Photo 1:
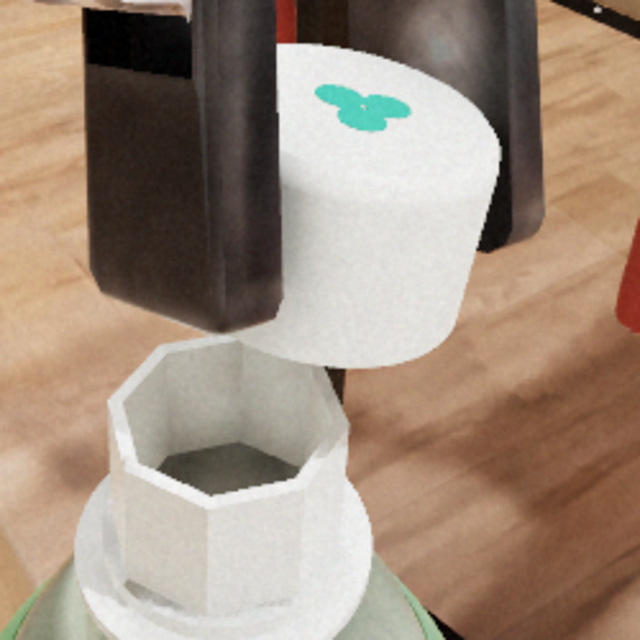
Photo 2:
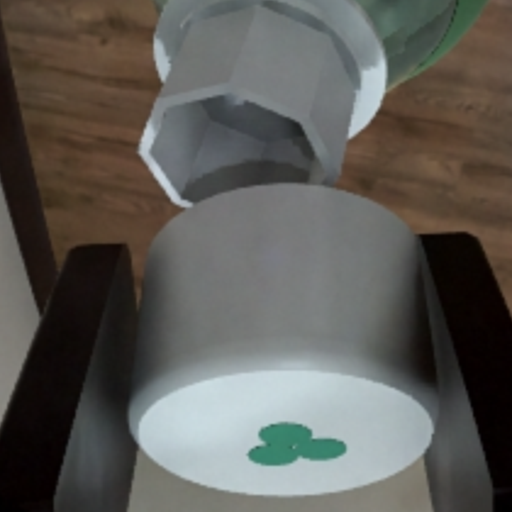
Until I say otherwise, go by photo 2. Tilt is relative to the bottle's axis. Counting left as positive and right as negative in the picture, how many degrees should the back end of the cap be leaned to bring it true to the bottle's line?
12°
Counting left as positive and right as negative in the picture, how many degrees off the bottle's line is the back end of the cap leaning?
-12°
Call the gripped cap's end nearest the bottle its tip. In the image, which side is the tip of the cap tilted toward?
Left
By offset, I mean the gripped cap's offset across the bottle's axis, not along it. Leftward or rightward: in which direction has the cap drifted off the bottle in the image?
Rightward
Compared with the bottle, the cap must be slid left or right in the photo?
Left
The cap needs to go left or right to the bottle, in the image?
Left
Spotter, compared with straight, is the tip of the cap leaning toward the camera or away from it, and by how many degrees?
Away from the camera, 3°
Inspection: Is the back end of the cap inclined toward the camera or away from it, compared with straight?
The back end is inclined 3° toward the camera.
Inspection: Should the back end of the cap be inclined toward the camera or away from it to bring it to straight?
The back end should be inclined 3° away from the camera.
